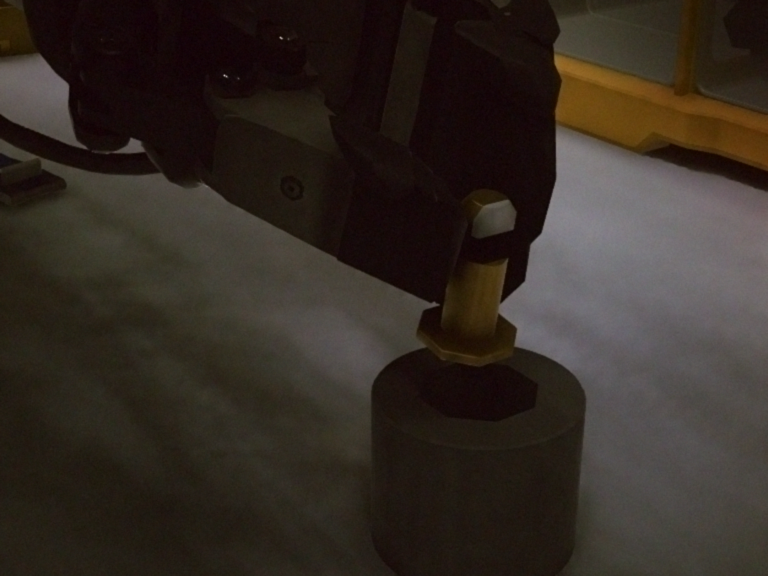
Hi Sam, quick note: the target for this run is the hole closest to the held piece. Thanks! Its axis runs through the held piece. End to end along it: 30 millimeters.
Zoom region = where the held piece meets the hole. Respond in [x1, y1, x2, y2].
[280, 90, 740, 550]
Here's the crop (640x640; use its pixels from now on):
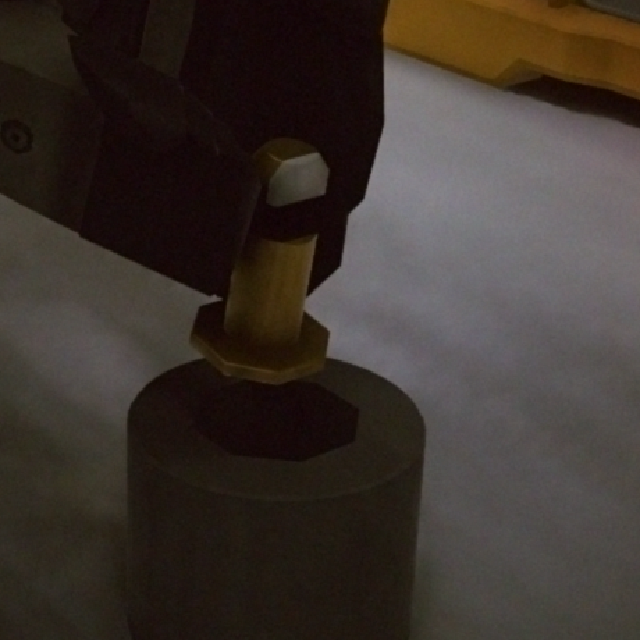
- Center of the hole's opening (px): [276, 417]
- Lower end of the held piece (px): [258, 345]
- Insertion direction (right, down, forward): [0.00, 0.91, 0.42]
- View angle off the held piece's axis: 57°
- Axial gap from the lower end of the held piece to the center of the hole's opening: 13 mm
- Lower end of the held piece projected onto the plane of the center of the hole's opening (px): [255, 431]
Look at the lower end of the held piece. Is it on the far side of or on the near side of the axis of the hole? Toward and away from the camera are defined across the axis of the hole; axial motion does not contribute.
Near side
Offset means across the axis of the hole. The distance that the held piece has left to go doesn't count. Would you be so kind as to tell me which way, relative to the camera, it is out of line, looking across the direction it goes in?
Toward the camera
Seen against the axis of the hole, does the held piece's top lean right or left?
Right
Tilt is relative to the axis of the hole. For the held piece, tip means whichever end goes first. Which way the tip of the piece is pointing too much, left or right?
It points too much to the left.
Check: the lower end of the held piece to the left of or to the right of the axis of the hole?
Left
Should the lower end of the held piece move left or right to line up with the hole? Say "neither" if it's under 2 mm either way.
Right
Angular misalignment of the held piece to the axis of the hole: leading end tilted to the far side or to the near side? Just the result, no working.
Far side
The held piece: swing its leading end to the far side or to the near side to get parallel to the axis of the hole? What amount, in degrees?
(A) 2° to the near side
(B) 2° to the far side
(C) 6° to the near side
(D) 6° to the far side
C
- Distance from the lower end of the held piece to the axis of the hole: 5 mm
